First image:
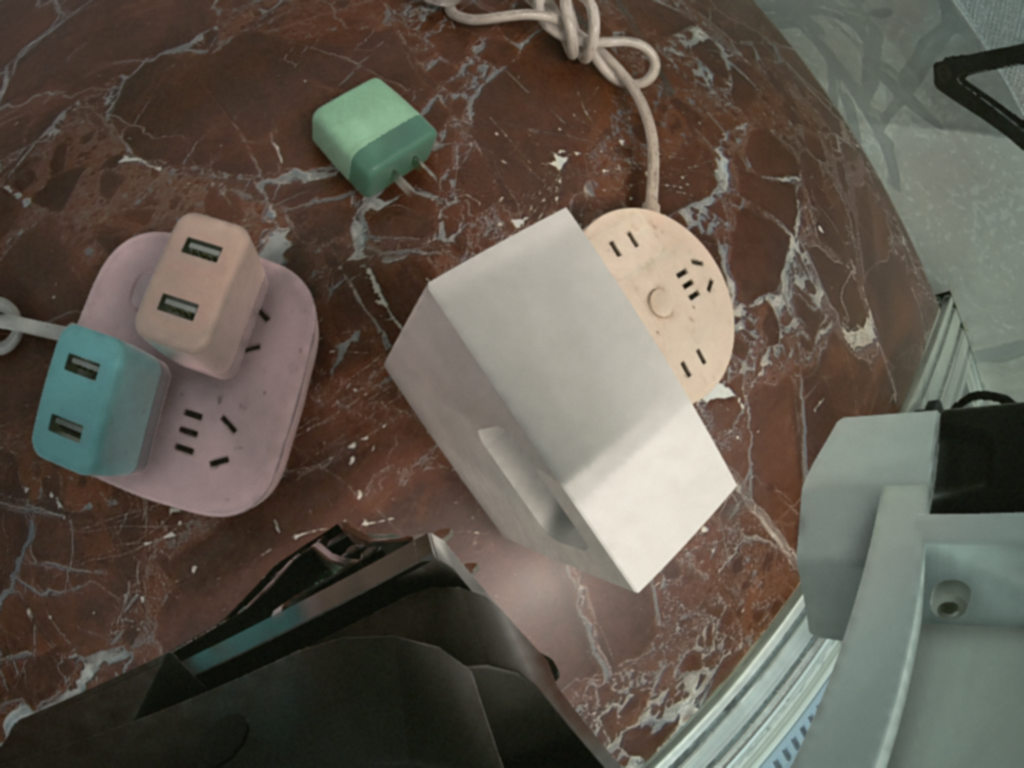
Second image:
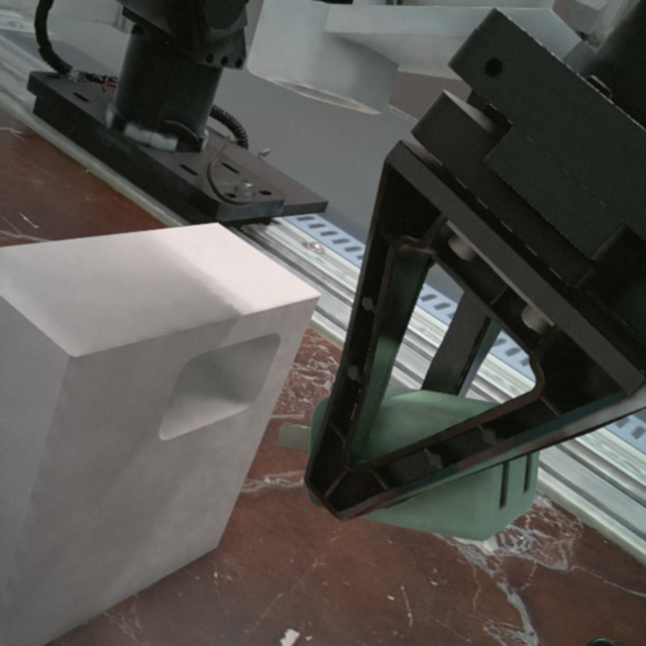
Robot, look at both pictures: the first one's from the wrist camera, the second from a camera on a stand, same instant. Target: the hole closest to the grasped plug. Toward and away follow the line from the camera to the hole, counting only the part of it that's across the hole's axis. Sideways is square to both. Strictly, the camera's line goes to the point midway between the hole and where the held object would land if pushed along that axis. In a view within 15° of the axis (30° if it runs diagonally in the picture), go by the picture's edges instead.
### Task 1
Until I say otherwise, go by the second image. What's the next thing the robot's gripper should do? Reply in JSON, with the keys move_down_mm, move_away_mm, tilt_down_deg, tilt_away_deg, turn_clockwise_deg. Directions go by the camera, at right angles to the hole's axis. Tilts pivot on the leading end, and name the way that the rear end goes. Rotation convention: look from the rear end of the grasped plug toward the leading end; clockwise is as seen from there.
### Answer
{"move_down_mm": 1.9, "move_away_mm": 1.9, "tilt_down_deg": 23, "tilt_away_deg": 12, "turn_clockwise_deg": -10}
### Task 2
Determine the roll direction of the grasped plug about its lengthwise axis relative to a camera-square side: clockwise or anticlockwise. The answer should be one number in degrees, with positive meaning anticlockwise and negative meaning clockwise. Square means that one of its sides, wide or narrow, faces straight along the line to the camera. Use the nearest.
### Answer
+13
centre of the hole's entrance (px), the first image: (530, 489)
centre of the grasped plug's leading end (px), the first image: (460, 547)
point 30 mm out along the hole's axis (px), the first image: (446, 556)
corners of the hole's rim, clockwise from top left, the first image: (474, 430), (504, 425), (594, 554), (550, 539)
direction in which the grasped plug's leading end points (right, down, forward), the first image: [0.49, -0.49, 0.72]
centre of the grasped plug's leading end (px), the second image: (292, 430)
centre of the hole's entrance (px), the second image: (222, 384)
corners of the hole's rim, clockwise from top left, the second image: (183, 358), (285, 329), (255, 406), (153, 445)
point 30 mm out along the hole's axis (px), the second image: (301, 447)
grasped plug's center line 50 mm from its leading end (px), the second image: (471, 465)
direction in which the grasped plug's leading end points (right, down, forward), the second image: [-0.86, -0.10, 0.49]
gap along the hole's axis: 25.8 mm
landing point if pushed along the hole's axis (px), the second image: (224, 377)
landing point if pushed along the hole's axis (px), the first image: (533, 488)
